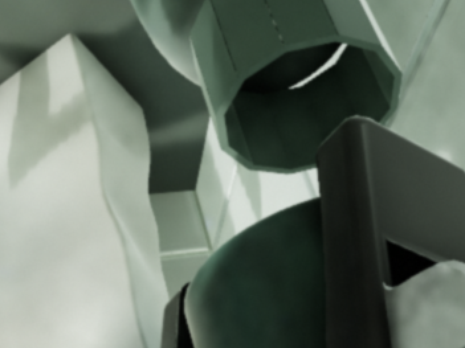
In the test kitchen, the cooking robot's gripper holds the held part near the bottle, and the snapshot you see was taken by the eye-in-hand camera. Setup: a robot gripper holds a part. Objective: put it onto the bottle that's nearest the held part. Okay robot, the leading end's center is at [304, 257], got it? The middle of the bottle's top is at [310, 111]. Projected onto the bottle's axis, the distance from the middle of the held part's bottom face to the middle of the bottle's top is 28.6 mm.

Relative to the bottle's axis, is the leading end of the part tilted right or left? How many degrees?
0 degrees
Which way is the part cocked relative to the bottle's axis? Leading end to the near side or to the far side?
Near side
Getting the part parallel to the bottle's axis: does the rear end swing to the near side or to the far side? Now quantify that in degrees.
Near side, 6 degrees
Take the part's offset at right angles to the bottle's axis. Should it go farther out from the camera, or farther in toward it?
Farther out from the camera, 4.6 mm.
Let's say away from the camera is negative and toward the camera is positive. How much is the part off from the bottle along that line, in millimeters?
+4.6 mm
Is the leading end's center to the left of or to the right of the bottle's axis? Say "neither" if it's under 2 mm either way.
Left
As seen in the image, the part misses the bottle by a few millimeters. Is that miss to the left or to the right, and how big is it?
To the left, 9.1 mm
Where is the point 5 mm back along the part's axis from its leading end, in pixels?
[315, 287]
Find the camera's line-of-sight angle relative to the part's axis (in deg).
66 degrees
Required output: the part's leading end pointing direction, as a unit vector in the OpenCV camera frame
[-0.33, -0.86, 0.40]
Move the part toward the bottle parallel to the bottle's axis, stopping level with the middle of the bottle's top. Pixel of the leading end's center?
[253, 114]
